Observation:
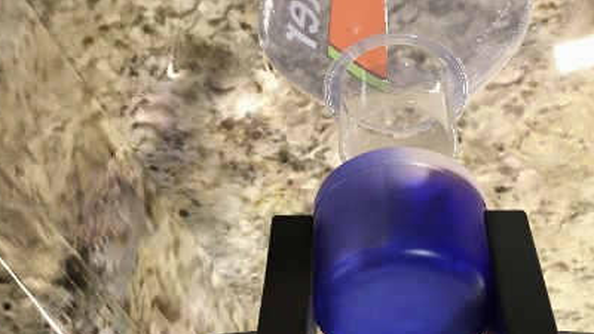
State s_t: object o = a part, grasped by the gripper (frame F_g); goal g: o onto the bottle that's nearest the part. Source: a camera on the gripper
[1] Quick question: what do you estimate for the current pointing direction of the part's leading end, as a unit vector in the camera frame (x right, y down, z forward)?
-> [0.00, -0.60, 0.80]
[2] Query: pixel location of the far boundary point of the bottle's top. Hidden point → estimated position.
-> [399, 192]
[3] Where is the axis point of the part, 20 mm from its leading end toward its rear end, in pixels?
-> [404, 299]
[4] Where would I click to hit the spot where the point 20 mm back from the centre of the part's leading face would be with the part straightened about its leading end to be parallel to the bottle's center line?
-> [402, 299]
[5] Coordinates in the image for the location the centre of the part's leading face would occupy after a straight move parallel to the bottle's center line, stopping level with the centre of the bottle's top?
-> [396, 117]
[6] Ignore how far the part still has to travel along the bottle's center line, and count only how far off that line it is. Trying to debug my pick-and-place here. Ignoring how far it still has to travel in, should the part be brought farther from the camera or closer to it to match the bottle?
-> Farther
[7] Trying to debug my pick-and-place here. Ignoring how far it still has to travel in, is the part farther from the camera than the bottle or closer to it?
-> Closer
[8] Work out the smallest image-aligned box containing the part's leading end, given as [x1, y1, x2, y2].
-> [313, 145, 485, 269]
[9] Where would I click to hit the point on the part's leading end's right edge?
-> [486, 208]
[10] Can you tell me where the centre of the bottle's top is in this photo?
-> [398, 147]
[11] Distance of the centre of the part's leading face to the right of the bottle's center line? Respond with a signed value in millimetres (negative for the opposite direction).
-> 0
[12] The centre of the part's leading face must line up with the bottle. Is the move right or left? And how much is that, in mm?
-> 0 mm
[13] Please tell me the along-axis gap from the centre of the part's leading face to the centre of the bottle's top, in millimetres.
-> 27 mm
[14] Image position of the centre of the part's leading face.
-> [399, 211]
